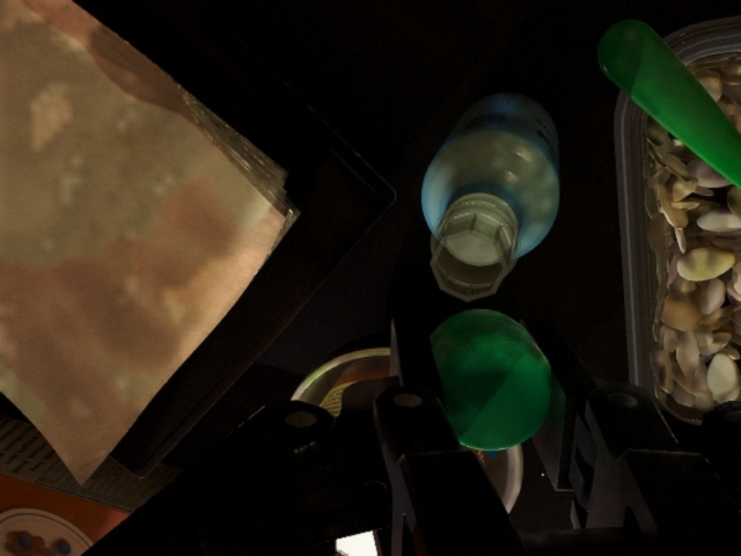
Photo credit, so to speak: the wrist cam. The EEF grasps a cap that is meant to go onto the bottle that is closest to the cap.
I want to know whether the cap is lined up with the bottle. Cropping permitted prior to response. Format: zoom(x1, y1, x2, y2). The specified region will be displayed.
zoom(360, 160, 660, 460)
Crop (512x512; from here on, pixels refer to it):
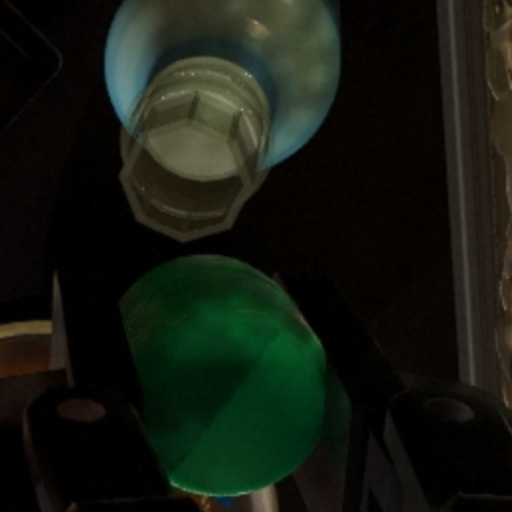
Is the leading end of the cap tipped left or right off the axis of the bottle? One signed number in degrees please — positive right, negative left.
-13
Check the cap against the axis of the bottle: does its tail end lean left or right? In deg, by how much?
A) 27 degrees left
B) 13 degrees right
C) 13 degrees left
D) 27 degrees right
B
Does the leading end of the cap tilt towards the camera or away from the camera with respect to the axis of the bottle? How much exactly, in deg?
11 degrees away
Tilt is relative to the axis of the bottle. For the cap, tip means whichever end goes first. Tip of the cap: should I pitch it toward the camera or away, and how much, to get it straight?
Toward, 11°
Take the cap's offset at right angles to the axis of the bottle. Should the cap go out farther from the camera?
No
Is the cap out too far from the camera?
Yes
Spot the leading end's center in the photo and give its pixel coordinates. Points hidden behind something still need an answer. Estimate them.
[200, 346]
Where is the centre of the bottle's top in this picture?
[185, 181]
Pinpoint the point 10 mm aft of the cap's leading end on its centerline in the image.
[215, 375]
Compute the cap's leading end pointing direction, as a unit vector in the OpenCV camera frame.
[-0.04, -0.24, 0.97]
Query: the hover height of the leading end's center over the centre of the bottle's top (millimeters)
38.3
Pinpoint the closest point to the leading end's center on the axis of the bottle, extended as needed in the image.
[153, 286]
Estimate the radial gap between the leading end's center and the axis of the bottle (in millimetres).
10.3
